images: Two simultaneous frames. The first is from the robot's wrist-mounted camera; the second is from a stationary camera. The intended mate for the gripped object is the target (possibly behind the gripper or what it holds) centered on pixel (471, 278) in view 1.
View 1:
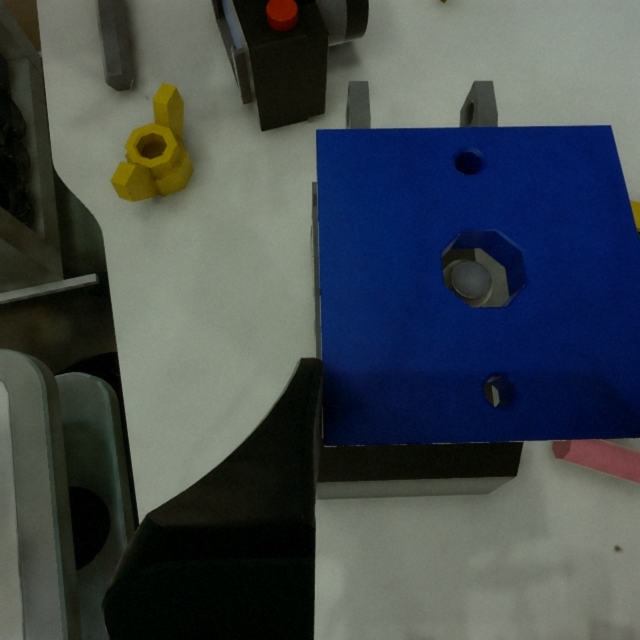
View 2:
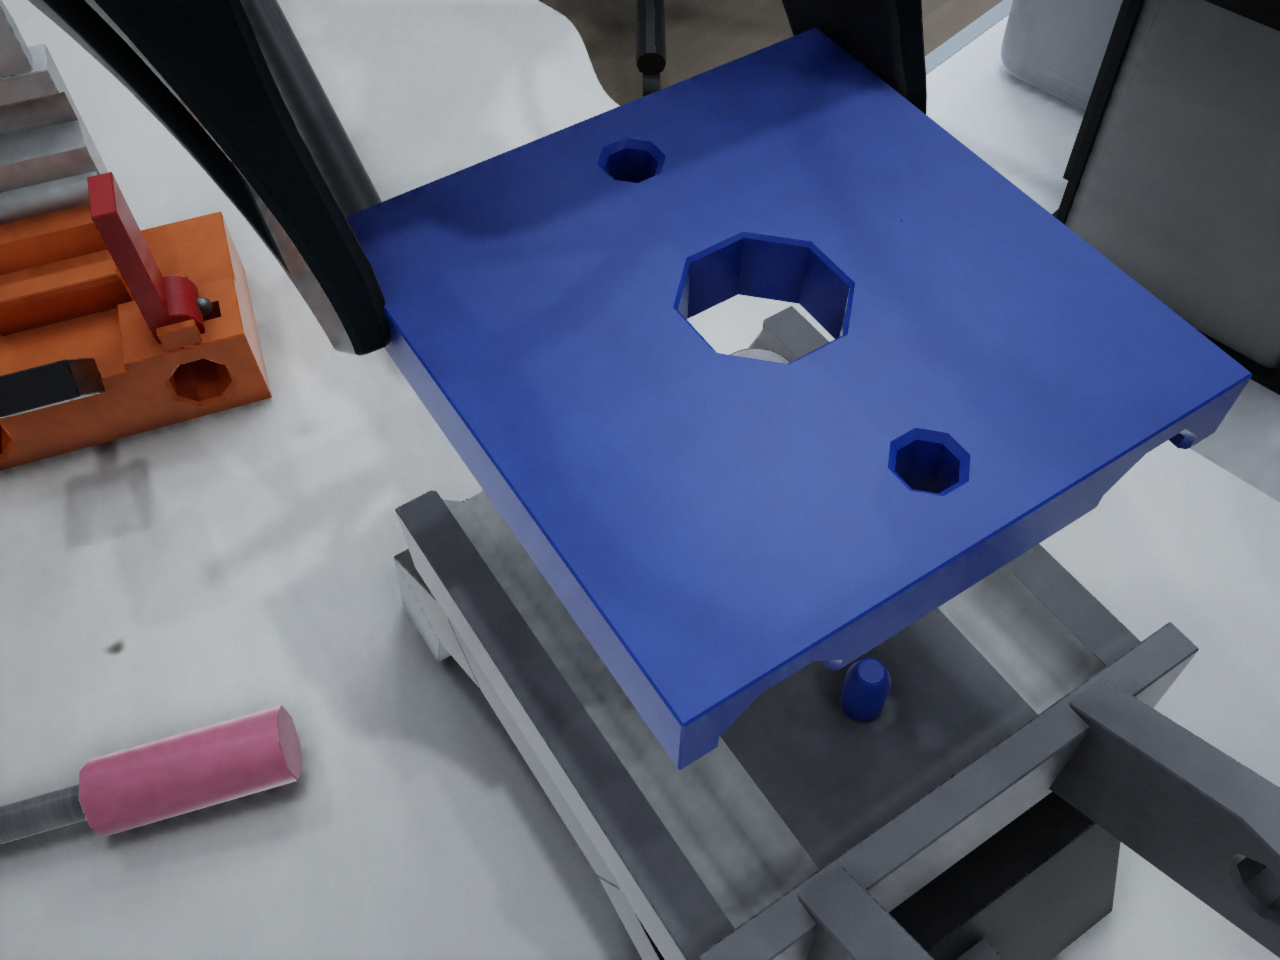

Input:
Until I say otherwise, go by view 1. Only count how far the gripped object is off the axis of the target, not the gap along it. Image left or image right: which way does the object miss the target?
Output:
Image left

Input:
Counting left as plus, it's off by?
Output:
1.4 mm

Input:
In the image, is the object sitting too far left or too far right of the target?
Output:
Left

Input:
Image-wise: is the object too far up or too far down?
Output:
Too far down
